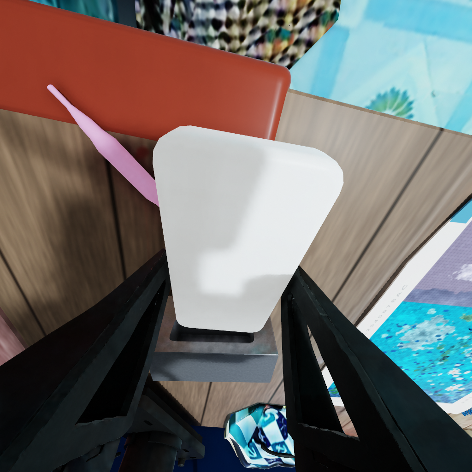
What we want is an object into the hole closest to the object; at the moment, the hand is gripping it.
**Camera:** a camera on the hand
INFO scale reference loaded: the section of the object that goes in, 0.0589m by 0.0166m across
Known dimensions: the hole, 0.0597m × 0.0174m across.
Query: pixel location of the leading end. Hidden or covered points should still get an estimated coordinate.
(220, 319)
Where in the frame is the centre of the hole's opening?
(213, 329)
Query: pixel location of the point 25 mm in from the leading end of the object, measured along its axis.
(224, 302)
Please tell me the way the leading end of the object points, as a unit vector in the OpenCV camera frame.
[-0.15, 0.75, 0.64]
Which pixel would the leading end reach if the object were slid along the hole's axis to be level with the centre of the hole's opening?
(220, 326)
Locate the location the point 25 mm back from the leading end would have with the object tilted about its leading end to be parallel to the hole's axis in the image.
(221, 294)
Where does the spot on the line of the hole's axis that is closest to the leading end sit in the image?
(213, 323)
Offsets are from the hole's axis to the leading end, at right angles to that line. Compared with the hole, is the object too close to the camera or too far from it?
Too far
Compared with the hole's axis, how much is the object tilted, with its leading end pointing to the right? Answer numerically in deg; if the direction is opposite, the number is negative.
-4
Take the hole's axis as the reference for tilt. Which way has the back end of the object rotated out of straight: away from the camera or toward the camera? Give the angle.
Toward the camera, 13°
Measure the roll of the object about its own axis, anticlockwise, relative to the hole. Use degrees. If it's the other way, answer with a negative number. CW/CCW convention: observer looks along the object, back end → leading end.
0
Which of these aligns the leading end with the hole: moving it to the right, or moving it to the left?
Left
